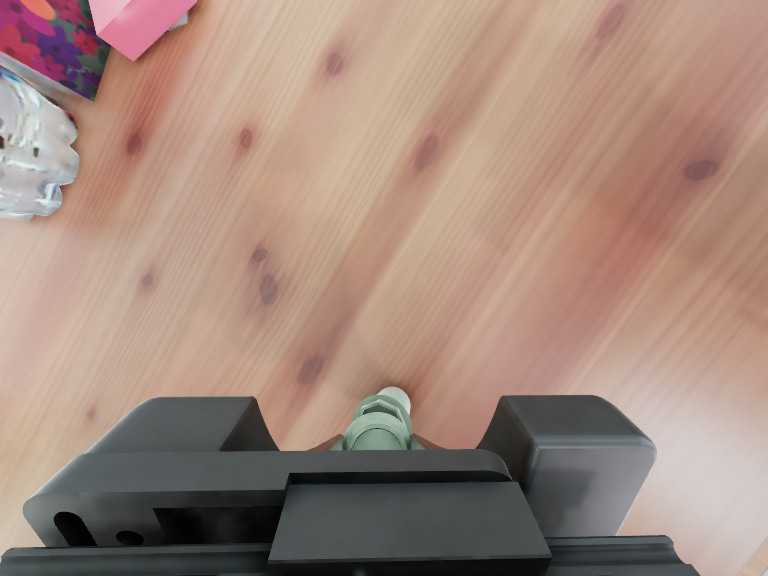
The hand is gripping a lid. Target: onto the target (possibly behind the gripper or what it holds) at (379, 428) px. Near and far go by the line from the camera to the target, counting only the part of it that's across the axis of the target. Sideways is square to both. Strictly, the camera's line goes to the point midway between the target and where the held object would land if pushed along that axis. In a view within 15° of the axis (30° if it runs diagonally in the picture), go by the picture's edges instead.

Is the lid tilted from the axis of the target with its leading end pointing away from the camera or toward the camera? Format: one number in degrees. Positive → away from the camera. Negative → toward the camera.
8
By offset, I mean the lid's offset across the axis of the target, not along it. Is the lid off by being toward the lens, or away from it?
Away from the lens, 1 mm.
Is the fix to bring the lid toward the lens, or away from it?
Toward the lens, 1 mm.
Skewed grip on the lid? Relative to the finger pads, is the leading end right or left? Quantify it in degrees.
Can't tell exactly from this view: probably between 38° left and 12° right. I'd look again from closer, or from another side.
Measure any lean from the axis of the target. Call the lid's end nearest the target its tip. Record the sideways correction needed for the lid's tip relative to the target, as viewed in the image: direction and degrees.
Right, 13°
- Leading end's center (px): (376, 447)
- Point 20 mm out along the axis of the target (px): (369, 447)
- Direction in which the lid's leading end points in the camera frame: [-0.03, 0.05, 1.00]
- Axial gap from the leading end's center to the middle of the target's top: 14 mm
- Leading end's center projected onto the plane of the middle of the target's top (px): (383, 434)
